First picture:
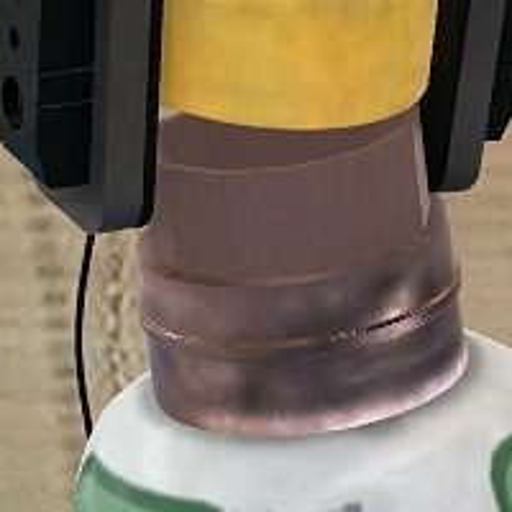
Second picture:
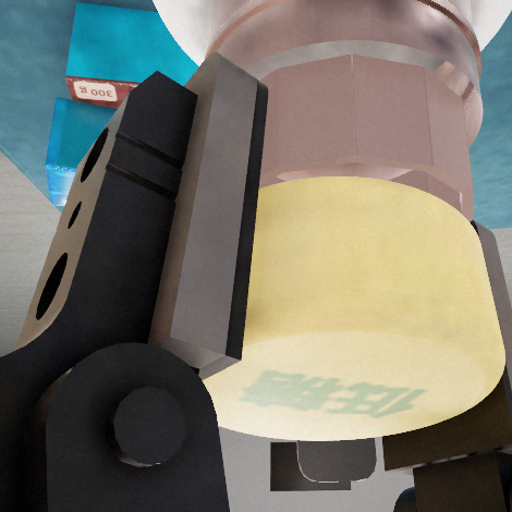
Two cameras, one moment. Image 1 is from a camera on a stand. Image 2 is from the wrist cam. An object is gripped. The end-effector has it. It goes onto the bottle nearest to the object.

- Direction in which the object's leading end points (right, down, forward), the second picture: [-0.02, -0.84, 0.55]
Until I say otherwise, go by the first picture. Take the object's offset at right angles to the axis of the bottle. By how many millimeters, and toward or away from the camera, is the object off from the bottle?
3.0 mm away from the camera.
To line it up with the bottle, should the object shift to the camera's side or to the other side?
the camera's side
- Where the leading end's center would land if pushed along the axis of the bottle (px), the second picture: (327, 227)
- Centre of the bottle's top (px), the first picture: (278, 126)
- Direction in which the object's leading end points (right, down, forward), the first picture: [-0.12, 0.88, 0.46]
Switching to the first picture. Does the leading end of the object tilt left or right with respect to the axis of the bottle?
Left
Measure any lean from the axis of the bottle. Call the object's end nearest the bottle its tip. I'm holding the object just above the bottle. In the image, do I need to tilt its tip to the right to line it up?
Yes
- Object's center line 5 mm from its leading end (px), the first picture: (267, 25)
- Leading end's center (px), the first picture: (262, 63)
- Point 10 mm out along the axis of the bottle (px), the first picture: (267, 48)
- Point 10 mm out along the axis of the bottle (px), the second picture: (348, 291)
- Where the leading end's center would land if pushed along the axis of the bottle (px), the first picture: (270, 120)
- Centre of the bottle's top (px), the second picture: (345, 221)
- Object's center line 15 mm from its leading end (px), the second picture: (334, 381)
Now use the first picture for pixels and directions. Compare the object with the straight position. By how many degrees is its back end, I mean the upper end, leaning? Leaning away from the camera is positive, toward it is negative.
-6.6°
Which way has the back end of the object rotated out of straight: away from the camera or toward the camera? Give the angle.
Toward the camera, 6.6°
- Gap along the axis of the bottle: 7.4 mm
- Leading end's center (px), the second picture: (328, 277)
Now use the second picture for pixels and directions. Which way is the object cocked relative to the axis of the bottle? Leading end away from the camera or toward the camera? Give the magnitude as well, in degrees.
Away, 14.4°
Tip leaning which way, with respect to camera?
Away from the camera.
